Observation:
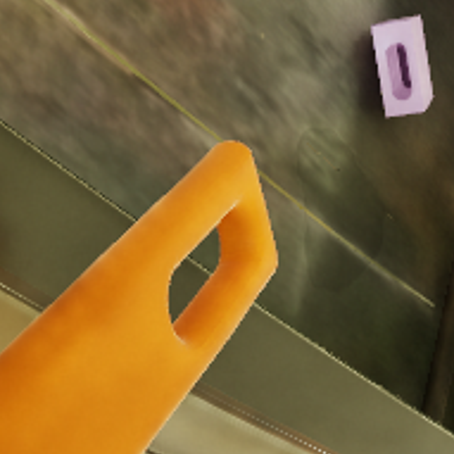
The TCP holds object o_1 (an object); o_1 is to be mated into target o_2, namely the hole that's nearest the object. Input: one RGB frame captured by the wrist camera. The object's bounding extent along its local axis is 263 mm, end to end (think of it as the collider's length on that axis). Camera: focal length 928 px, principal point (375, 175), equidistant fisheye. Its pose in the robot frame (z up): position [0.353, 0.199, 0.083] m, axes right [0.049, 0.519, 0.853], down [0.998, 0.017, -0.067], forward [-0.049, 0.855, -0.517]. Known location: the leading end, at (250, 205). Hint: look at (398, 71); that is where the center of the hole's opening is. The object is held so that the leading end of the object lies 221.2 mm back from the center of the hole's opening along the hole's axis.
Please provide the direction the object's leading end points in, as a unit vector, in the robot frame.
[-0.39, 0.88, -0.27]

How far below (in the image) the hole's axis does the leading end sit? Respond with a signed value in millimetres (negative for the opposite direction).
-1.2

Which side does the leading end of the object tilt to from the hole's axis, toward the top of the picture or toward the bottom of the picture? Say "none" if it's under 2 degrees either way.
up

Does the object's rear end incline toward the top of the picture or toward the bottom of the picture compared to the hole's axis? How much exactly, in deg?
down, 10 degrees

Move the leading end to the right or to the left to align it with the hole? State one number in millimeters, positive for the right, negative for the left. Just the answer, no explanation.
-1.0

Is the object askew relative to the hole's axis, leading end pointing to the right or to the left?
right

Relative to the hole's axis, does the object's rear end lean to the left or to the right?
left
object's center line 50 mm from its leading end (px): (93, 398)
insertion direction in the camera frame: [0.13, -0.20, 0.97]
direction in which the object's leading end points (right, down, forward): [0.20, -0.36, 0.91]
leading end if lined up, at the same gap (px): (243, 213)
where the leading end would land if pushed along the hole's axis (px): (401, 68)
